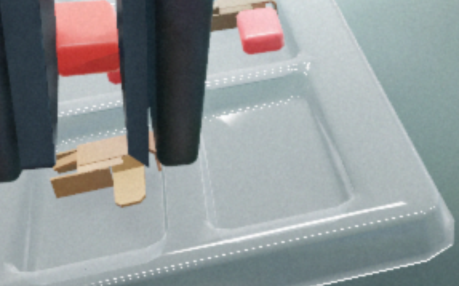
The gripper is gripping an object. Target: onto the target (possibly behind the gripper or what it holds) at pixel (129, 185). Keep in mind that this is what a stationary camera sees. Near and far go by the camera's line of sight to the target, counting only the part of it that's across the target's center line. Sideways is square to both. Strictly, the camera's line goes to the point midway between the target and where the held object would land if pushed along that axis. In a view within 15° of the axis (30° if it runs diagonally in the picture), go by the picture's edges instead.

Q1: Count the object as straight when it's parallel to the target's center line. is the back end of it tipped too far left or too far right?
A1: right
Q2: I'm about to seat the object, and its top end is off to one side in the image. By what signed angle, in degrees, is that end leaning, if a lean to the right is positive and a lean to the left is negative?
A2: 10°
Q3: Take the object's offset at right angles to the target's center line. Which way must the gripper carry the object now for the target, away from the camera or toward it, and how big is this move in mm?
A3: Away from the camera, 6 mm.
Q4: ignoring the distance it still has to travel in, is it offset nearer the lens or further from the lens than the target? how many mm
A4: nearer the lens, 6 mm
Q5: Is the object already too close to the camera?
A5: Yes
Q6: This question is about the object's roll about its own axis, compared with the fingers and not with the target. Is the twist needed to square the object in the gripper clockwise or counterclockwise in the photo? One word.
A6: clockwise
